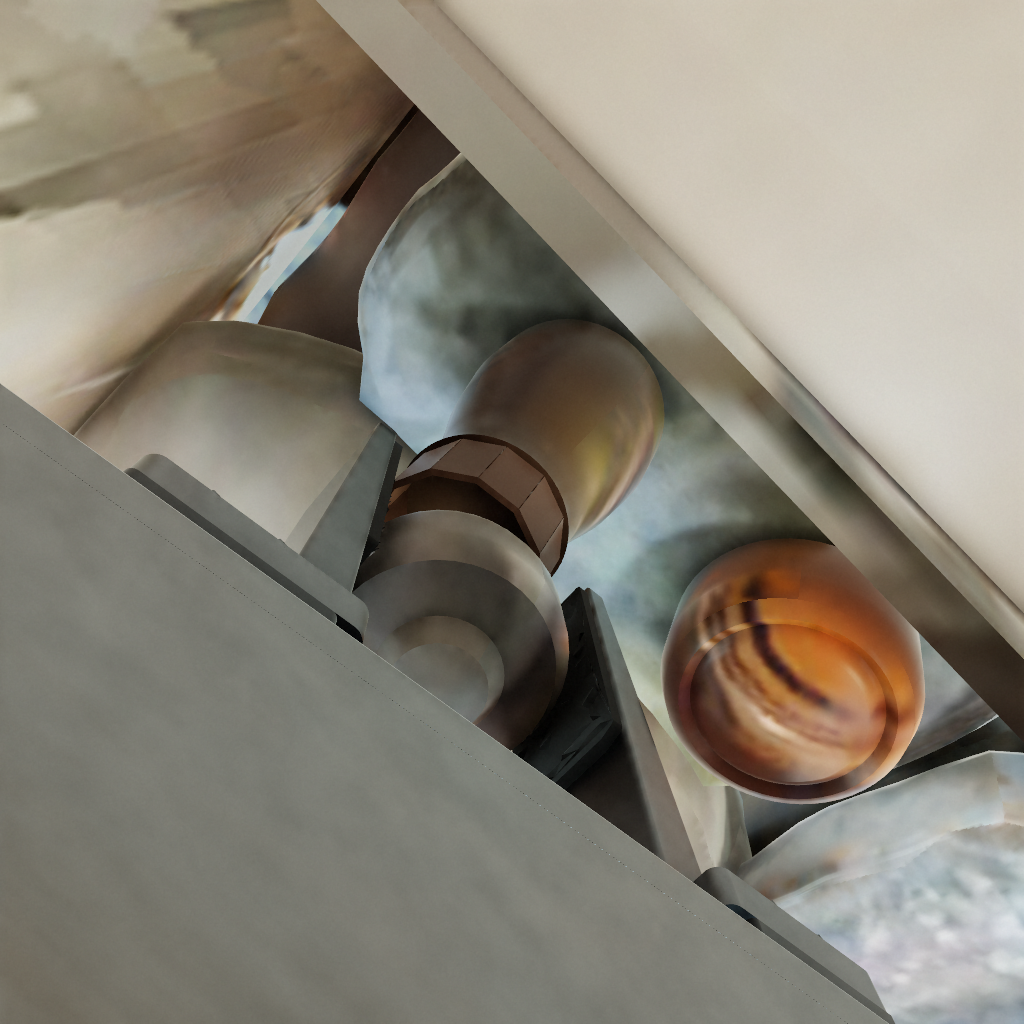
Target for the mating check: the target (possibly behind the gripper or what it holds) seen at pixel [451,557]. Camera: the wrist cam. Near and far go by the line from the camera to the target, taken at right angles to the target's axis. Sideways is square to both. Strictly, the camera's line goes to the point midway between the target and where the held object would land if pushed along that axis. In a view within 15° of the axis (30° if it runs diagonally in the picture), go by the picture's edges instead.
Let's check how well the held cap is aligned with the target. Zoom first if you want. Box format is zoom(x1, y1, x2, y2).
zoom(280, 410, 680, 810)
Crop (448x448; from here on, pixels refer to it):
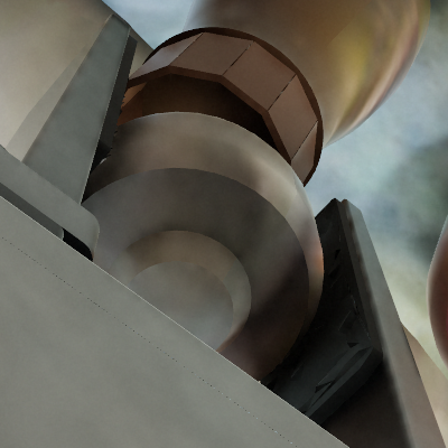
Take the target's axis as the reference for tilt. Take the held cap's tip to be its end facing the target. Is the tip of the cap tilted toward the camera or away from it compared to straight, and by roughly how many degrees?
Away from the camera, 17°
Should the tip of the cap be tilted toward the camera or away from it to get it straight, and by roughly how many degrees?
Toward the camera, 17°
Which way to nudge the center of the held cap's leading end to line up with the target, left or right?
left
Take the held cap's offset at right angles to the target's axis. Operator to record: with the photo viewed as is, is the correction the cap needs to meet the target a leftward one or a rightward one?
Leftward
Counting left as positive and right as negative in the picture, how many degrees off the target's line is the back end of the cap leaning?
-13°
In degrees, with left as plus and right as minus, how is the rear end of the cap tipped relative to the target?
-13°
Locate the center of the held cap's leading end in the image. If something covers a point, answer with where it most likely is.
[179, 233]
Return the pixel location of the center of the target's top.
[191, 164]
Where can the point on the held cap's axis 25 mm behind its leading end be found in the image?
[176, 309]
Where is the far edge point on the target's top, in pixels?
[140, 230]
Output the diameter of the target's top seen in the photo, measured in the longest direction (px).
208 px
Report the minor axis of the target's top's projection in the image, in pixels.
173 px
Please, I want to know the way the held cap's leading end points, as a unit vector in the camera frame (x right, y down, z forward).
[-0.05, -0.31, 0.95]
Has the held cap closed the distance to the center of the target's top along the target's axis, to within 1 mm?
no
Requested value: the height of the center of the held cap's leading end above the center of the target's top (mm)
20.2 mm
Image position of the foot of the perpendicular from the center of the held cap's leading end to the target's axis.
[145, 219]
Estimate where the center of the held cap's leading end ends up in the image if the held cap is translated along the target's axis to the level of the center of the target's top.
[222, 177]
